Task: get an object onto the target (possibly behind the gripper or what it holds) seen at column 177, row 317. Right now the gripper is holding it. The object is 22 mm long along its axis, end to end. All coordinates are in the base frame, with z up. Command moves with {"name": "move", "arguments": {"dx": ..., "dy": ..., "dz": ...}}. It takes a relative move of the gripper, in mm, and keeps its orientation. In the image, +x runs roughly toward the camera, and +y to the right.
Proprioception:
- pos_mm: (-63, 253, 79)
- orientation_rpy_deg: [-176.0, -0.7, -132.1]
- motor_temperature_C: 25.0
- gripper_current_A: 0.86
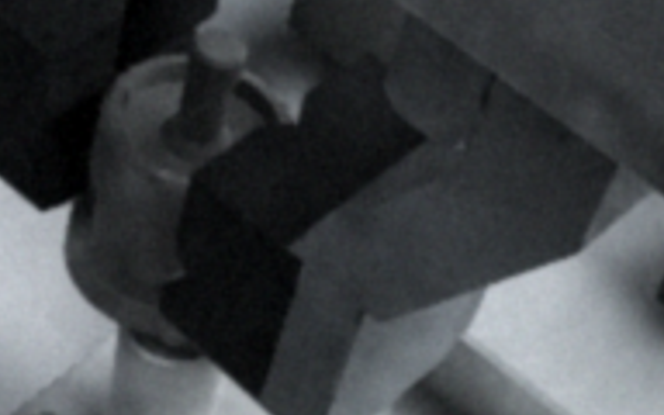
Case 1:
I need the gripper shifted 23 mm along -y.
{"name": "move", "arguments": {"dx": 0, "dy": -23, "dz": 0}}
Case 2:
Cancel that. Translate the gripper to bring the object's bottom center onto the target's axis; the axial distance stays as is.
{"name": "move", "arguments": {"dx": 4, "dy": 1, "dz": 0}}
